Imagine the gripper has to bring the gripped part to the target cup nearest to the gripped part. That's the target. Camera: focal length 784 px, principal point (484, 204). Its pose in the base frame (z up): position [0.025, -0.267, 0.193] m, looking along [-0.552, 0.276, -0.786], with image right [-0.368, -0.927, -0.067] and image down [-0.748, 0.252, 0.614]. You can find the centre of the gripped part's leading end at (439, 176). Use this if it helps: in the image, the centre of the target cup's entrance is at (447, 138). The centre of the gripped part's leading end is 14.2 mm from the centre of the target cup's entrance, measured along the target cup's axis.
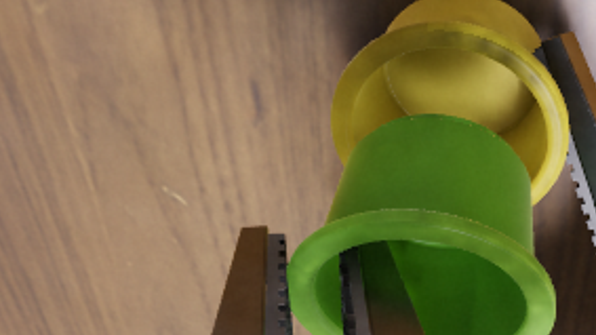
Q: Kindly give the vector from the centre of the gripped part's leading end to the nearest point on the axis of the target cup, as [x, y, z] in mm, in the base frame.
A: [0.2, -0.4, 0.0]
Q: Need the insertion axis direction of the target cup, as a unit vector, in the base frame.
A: [0.00, 0.00, -1.00]
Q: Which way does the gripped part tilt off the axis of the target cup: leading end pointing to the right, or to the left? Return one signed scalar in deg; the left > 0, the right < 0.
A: 2
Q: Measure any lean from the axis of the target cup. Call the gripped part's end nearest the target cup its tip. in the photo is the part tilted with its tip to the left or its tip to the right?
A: left
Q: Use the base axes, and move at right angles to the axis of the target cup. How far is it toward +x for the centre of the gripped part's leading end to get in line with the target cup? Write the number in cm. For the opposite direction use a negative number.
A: 0.02
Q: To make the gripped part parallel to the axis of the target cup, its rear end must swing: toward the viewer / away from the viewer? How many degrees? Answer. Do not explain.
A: toward, 10 deg
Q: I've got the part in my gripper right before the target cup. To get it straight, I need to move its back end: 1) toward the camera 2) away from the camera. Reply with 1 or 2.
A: 1
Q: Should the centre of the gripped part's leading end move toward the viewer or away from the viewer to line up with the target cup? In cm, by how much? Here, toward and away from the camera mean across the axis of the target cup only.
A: toward, 0.04 cm
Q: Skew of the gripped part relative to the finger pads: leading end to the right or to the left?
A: right
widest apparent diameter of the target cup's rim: 197 px
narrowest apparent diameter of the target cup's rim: 164 px
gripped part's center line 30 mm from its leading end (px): (422, 291)
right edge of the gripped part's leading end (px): (522, 190)
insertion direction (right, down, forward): [0.07, -0.61, 0.79]
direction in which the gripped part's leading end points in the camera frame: [0.07, -0.75, 0.66]
